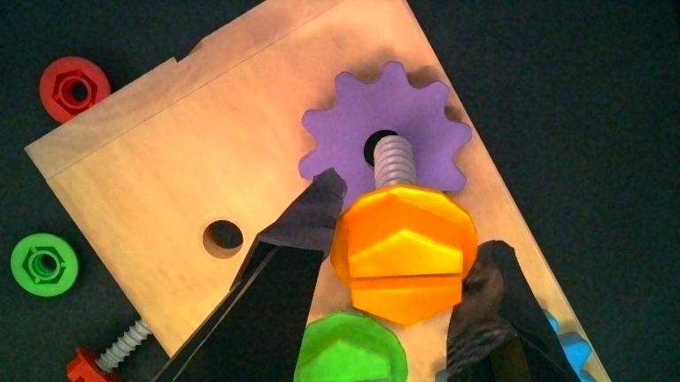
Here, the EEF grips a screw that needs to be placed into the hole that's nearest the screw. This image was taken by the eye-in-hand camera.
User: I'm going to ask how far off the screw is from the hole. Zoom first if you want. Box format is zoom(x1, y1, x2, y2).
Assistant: zoom(290, 100, 460, 270)
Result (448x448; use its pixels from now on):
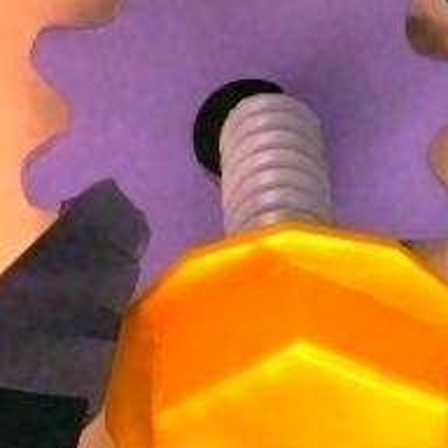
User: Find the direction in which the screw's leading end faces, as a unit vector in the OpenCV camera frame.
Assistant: [0.03, -0.54, 0.84]
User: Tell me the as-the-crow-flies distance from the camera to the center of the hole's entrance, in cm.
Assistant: 18.5 cm
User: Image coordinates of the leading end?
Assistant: (271,134)
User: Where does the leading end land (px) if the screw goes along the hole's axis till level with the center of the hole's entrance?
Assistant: (266,129)
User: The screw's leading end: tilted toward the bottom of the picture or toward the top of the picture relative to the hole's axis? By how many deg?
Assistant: Up, 21.2°
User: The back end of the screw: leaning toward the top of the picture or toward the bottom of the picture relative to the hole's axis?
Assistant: Down
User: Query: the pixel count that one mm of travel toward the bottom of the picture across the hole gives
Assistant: 8.6
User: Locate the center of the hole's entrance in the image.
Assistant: (250,136)
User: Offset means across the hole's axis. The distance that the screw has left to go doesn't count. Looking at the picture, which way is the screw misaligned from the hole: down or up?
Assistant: Up
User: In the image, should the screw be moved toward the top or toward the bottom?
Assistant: Bottom
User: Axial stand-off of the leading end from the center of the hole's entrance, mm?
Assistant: Unclear when looking along the axis: about 0 to 9 mm. A look from the side would settle it.
